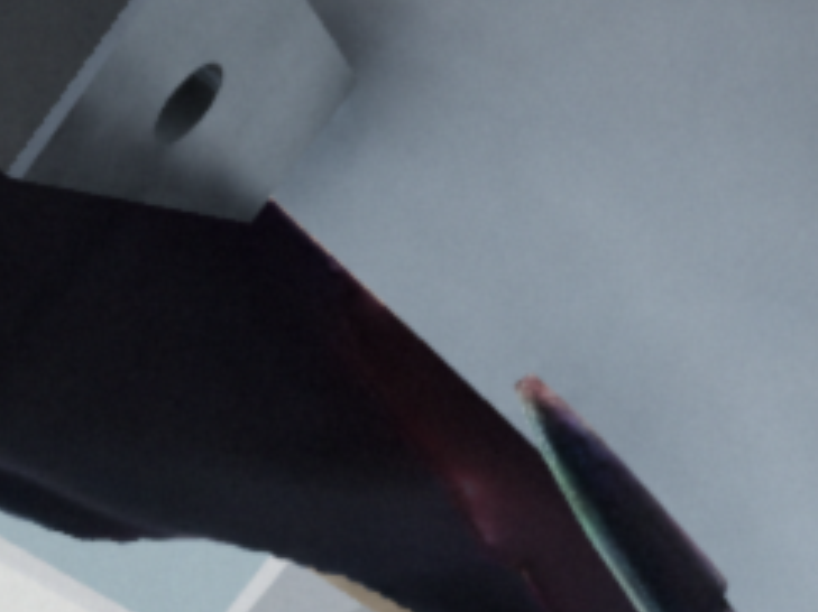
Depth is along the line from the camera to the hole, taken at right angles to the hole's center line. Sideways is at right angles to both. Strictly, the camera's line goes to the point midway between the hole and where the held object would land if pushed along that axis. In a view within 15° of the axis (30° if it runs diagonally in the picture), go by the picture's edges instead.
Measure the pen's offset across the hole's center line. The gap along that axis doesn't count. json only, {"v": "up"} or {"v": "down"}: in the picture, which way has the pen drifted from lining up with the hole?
{"v": "up"}
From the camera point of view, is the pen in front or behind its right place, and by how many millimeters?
Behind, 1.6 mm
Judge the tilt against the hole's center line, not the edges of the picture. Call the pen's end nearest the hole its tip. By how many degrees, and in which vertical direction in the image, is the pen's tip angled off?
12° up
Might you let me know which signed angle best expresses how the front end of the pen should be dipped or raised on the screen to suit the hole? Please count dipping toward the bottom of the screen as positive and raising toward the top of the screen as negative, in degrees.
+12°
